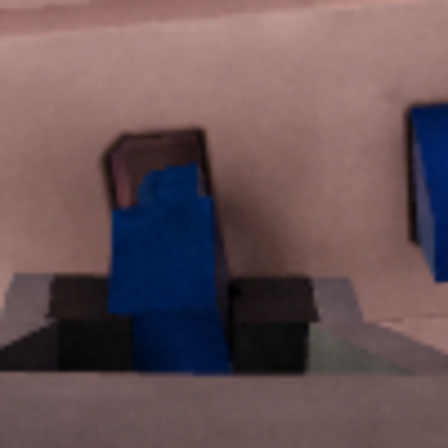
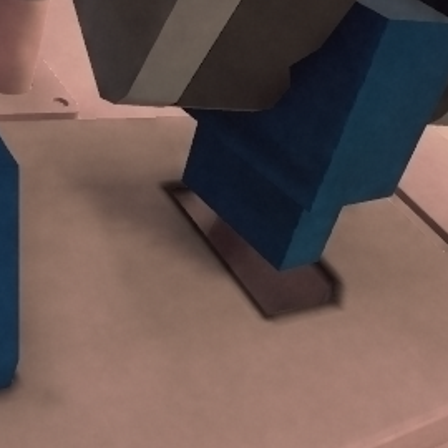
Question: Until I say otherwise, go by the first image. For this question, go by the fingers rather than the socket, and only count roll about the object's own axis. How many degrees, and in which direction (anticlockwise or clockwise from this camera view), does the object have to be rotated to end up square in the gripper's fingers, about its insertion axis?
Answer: 11.4°, clockwise
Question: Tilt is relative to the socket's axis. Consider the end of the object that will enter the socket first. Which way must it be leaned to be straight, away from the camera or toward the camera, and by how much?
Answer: Away from the camera, 5.7°
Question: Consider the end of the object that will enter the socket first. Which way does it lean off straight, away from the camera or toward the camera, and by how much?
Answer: Toward the camera, 5.7°
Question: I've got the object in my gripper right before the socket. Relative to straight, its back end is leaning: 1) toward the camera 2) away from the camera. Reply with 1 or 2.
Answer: 2
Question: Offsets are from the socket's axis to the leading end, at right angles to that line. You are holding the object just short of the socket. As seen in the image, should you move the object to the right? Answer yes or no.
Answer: No
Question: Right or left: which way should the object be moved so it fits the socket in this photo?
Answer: left
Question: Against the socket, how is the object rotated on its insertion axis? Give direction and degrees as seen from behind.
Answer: Anticlockwise 3.1°
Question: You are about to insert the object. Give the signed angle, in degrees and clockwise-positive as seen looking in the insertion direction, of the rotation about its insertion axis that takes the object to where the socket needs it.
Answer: +3.1°
